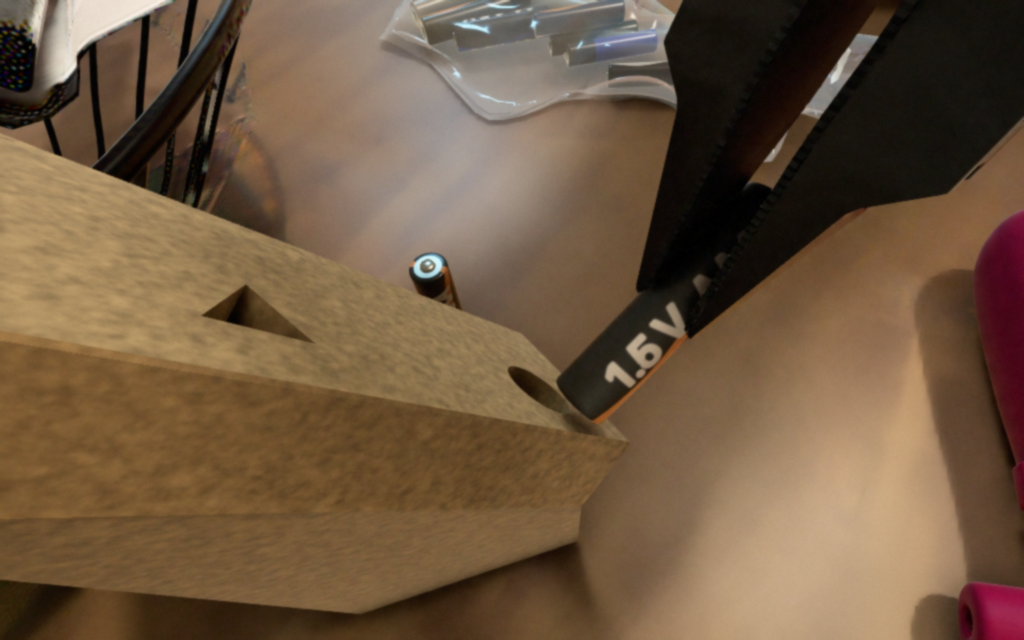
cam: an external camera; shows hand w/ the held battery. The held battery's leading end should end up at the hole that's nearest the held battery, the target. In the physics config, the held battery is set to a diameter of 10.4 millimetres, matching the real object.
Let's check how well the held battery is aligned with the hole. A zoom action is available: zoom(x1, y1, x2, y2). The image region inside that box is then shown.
zoom(390, 230, 720, 560)
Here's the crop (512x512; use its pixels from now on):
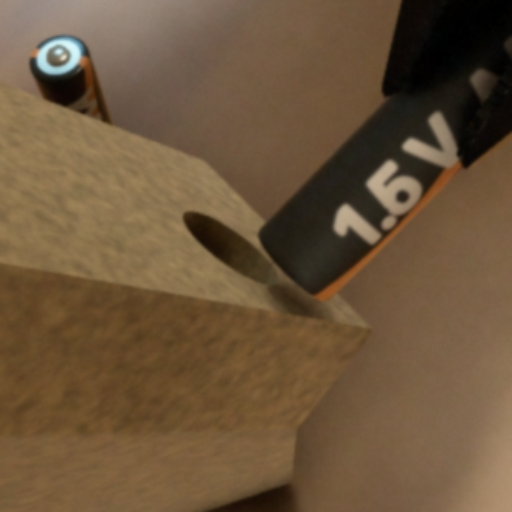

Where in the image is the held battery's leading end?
[288, 269]

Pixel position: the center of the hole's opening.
[230, 246]

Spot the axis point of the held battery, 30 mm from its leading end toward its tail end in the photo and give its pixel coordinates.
[494, 61]

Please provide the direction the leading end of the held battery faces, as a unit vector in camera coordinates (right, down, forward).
[-0.67, 0.72, 0.16]

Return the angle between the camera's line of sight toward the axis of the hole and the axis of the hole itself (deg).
74°

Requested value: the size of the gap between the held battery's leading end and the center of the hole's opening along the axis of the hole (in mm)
3 mm

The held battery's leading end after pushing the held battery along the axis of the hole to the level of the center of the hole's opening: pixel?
[272, 290]

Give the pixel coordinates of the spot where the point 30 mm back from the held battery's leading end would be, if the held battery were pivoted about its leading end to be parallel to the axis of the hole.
[463, 34]

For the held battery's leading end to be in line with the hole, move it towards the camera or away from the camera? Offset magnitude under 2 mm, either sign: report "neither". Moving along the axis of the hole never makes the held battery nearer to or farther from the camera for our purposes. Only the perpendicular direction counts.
Away

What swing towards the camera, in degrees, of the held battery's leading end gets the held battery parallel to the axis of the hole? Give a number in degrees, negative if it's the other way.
-4

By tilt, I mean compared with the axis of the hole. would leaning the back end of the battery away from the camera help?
no

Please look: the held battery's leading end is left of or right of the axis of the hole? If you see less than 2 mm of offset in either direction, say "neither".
Right

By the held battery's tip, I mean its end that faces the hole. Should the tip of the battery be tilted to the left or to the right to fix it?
The tip should be tilted to the right.
